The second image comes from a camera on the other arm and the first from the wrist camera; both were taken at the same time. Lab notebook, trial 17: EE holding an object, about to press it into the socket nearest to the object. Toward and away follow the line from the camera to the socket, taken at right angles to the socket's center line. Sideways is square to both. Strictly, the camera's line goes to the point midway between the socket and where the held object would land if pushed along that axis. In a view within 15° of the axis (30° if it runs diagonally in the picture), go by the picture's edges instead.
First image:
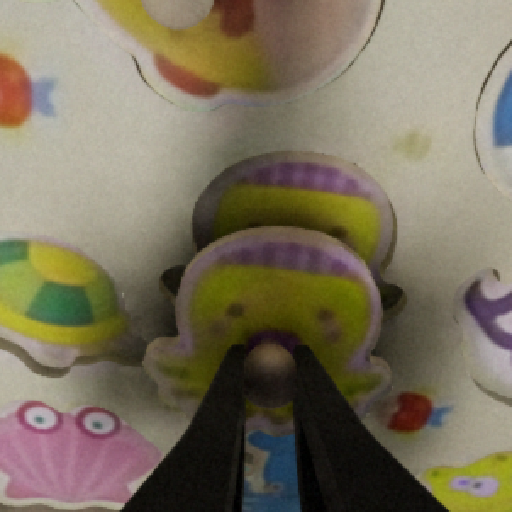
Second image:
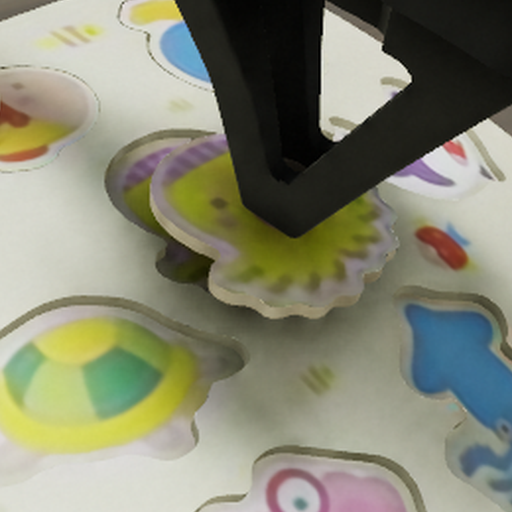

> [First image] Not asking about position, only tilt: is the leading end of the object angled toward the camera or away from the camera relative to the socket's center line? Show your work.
If it were straight, the object would be seen about 43° from end-on
It's seen about 39° from end-on
Its tail end leans 43 - 39 = 4° toward the camera, so its leading end points away from the camera
Answer: Away

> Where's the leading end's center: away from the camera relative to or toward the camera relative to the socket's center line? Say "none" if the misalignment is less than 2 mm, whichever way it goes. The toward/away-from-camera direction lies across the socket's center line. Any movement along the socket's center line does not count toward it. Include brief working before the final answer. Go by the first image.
The first image: leading end at x=271, y=341, socket at x=287, y=272
The second image: leading end at x=276, y=221, socket at x=227, y=205
Let g be the gap along the axis, d the offset away from the first image's camera, and s the offset to the right in the first image
s ≈ -5.8 mm
In the first image it looks 15.5 mm out along the axis: 0.58 g + 0.81 d + 0.03 s = 15.5
In the second image it looks 0.1 mm out along the axis: 0.76 g - 0.17 d + 0.62 s = 0.1
Solving: g = 7.9 mm, d = 13.7 mm
Answer: Away

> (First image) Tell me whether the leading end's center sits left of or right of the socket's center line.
Left
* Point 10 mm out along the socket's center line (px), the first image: x=291, y=298
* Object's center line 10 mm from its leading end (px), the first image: x=273, y=371
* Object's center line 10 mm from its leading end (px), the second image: x=285, y=188
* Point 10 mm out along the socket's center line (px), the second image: x=236, y=175
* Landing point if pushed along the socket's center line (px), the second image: x=268, y=244
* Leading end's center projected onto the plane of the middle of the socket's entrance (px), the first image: x=269, y=319

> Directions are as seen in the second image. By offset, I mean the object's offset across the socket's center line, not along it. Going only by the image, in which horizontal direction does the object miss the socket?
Rightward

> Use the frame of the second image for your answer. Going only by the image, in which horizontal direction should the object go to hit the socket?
Leftward
